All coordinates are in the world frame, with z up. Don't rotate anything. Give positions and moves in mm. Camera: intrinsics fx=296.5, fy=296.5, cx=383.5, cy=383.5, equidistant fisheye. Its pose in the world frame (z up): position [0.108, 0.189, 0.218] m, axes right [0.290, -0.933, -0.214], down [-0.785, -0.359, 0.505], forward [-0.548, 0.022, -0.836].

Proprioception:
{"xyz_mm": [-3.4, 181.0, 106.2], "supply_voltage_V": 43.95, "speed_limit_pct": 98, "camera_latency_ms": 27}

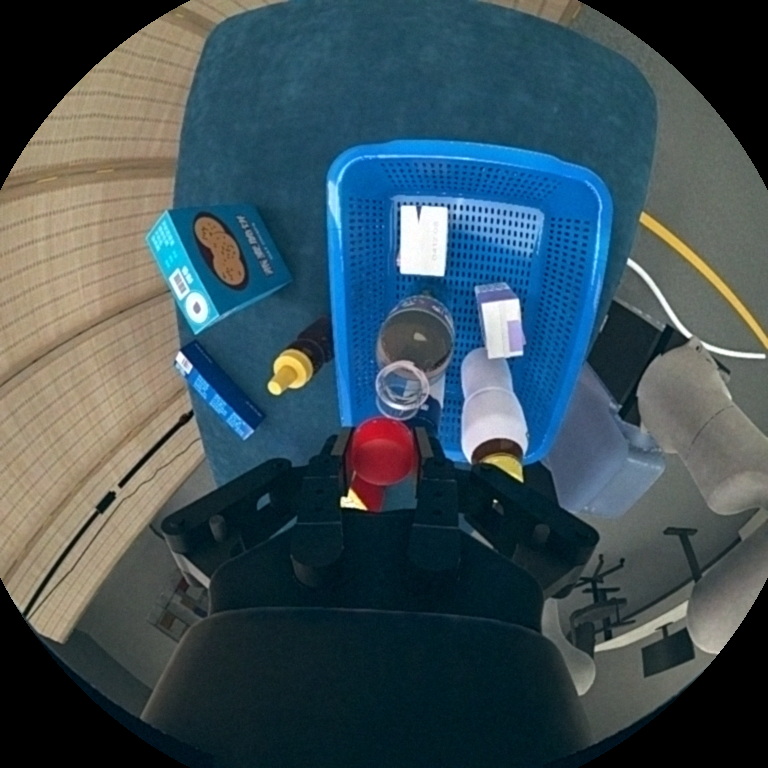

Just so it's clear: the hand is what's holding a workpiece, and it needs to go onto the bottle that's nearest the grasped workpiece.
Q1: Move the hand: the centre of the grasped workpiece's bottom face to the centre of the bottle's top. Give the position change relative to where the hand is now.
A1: [8.2, -0.1, -26.1]

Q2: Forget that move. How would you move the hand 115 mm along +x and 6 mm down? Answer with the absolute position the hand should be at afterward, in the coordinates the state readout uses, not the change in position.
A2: [111.6, 181.0, 100.2]
